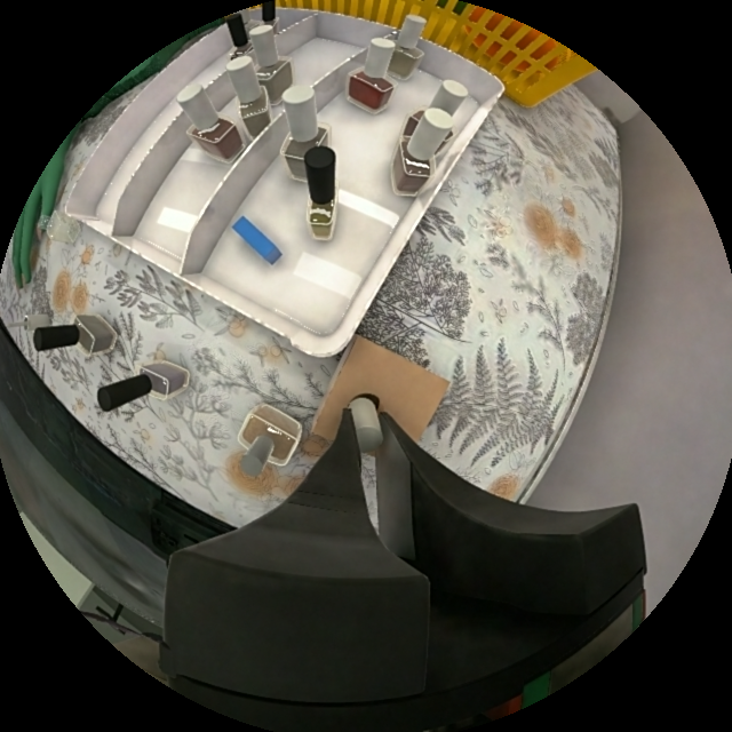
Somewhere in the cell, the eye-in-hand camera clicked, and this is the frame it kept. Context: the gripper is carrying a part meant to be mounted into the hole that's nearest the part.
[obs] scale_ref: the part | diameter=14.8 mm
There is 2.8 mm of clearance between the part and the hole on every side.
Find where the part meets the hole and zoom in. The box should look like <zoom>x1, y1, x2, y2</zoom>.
<zoom>300, 350, 420, 470</zoom>
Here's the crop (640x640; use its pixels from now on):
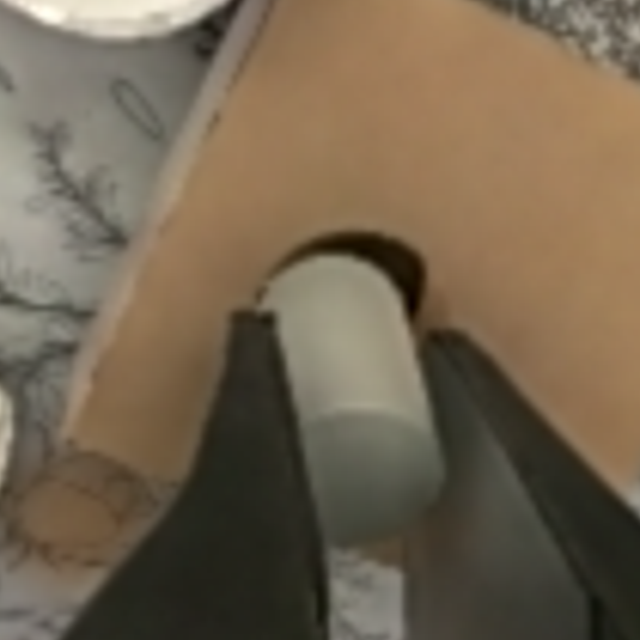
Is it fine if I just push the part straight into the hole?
Not yet. Tilt the part's tail end 4° right and 8° toward the camera, pivoting on its leading end. Move the part 2 mm right. Then guide it straight in.
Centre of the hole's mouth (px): (351, 325)
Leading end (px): (329, 321)
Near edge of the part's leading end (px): (307, 258)
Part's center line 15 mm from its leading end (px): (341, 398)
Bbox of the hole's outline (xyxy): [252, 230, 449, 416]
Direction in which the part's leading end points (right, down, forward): [-0.09, -0.31, 0.94]
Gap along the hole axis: 1 mm
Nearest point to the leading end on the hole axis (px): (353, 329)
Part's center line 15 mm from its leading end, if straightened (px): (346, 376)
